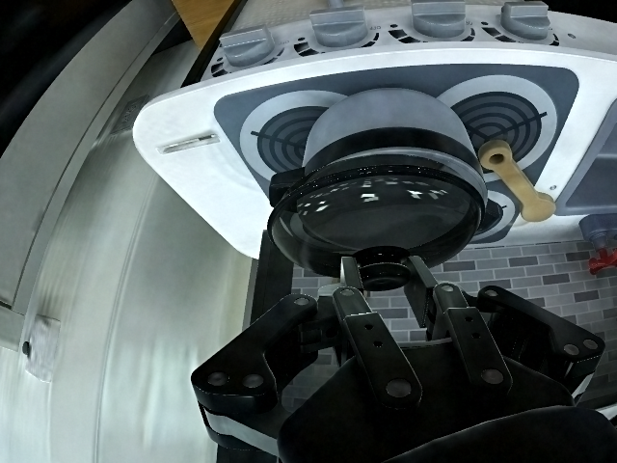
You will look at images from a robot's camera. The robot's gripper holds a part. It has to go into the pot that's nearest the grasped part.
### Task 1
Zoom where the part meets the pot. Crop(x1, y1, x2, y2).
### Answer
crop(170, 0, 550, 380)
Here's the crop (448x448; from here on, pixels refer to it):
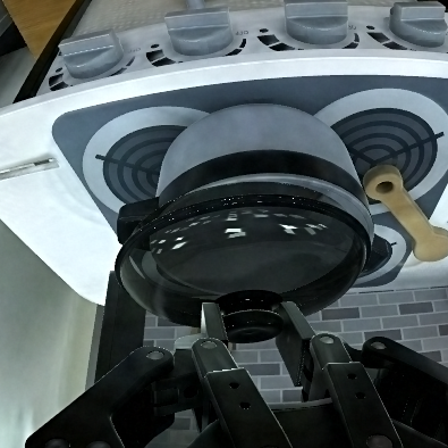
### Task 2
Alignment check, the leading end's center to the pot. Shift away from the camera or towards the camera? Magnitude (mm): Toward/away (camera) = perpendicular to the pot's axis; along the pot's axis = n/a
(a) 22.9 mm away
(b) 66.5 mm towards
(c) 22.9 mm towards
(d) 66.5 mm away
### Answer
a
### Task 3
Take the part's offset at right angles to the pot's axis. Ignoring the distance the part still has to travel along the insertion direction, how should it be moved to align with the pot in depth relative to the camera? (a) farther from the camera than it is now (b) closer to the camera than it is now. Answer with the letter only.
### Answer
a
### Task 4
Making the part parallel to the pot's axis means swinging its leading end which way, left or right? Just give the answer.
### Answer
right
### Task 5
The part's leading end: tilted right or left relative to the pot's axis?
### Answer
left
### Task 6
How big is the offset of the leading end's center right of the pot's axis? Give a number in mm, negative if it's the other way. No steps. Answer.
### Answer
-10.5
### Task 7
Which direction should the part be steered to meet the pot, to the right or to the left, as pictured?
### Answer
It should be steered to the right.
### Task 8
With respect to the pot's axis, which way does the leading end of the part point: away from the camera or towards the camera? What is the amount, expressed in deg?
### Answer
1 deg towards
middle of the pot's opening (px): [263, 253]
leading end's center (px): [242, 256]
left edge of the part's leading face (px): [132, 267]
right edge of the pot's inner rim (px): [366, 248]
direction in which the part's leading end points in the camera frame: [0.01, -0.89, 0.45]
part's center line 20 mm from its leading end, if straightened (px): [243, 294]
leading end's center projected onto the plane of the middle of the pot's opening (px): [241, 231]
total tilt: 4 deg
